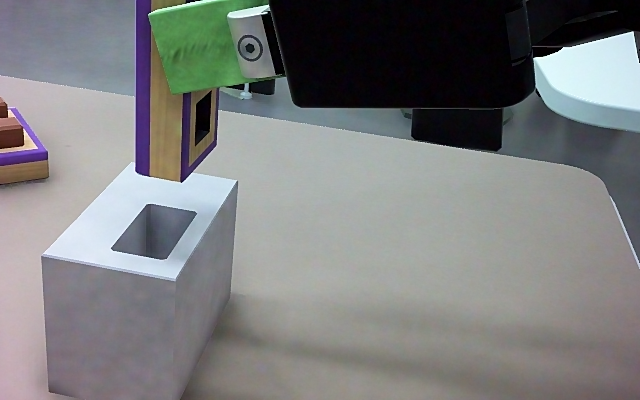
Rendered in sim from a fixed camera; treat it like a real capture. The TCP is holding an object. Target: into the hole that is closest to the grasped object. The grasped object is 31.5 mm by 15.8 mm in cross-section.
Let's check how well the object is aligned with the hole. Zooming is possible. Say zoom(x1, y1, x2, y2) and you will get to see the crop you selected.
zoom(10, 0, 380, 370)
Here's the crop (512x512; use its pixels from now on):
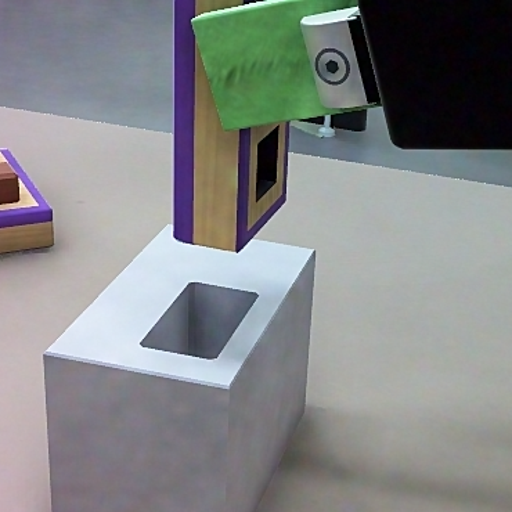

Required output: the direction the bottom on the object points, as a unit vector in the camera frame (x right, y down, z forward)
[-0.10, 0.89, 0.44]

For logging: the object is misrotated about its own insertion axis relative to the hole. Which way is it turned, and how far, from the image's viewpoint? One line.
clockwise 2.6 degrees

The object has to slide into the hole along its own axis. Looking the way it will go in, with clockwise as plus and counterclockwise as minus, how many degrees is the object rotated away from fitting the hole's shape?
+2.6°

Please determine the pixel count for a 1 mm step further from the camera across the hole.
2.1

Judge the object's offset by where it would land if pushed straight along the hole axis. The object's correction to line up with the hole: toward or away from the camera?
Away

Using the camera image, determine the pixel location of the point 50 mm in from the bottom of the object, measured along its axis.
(238, 4)

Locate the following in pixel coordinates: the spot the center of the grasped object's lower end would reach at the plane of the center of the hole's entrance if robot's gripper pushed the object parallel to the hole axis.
(228, 325)

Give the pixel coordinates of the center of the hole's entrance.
(202, 318)

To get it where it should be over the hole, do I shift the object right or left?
left

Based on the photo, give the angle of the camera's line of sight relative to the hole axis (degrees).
60.3°

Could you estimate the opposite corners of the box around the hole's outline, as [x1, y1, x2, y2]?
[137, 280, 260, 360]

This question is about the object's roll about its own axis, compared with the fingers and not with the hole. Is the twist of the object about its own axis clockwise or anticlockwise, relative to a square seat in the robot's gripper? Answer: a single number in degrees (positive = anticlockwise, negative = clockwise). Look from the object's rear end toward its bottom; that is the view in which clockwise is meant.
1.2

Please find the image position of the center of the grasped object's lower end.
(232, 222)

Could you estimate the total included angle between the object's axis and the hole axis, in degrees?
0.7°
